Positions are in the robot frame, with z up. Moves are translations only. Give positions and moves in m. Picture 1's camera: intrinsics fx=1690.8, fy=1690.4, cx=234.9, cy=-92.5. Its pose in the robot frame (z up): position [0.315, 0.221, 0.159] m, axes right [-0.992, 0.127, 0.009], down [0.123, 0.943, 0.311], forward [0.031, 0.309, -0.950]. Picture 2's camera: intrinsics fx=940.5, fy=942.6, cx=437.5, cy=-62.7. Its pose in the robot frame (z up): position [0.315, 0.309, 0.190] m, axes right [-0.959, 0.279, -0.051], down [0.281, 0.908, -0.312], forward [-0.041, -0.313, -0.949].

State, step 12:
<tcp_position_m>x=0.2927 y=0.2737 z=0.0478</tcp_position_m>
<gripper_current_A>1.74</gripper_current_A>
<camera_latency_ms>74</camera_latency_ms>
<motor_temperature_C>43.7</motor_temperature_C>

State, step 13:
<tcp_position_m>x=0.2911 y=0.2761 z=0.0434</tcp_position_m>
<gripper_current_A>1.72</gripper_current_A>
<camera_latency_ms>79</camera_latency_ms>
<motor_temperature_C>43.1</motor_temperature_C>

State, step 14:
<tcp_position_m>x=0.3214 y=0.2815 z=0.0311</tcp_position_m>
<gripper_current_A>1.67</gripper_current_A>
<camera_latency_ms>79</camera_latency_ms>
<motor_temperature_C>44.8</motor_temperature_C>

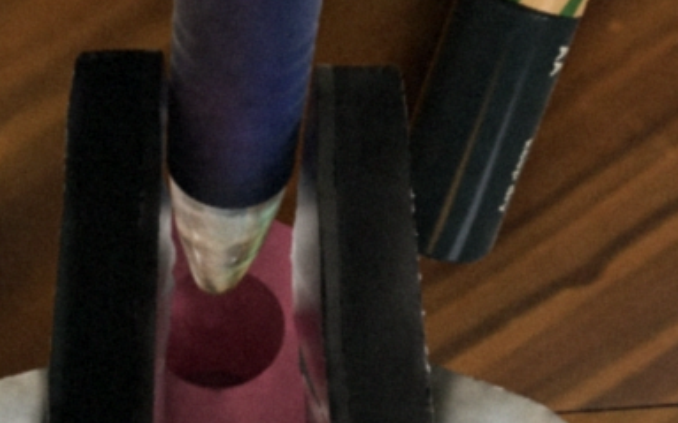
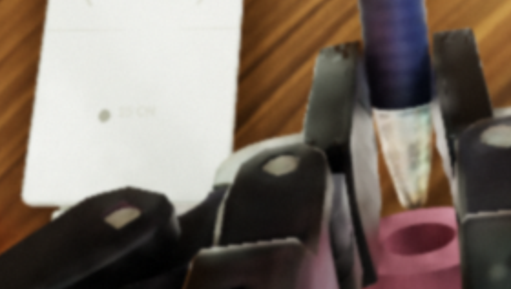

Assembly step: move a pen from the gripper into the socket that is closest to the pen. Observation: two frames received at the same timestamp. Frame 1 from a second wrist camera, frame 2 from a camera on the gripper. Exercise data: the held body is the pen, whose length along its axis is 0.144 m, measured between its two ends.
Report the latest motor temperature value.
44.8 C
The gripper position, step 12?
x=0.2927 y=0.2737 z=0.0478
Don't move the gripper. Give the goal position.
x=0.3214 y=0.2815 z=0.0311
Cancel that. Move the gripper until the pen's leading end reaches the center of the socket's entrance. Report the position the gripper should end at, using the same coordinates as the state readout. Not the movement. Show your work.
Now at x=0.3214 y=0.2815 z=0.0311
Move by x=0.0006 y=0.0053 z=-0.0005
x: 0.3214 + 0.0006 = 0.3220
y: 0.2815 + 0.0053 = 0.2868
z: 0.0311 - 0.0005 = 0.0306
Answer: x=0.3220 y=0.2868 z=0.0306
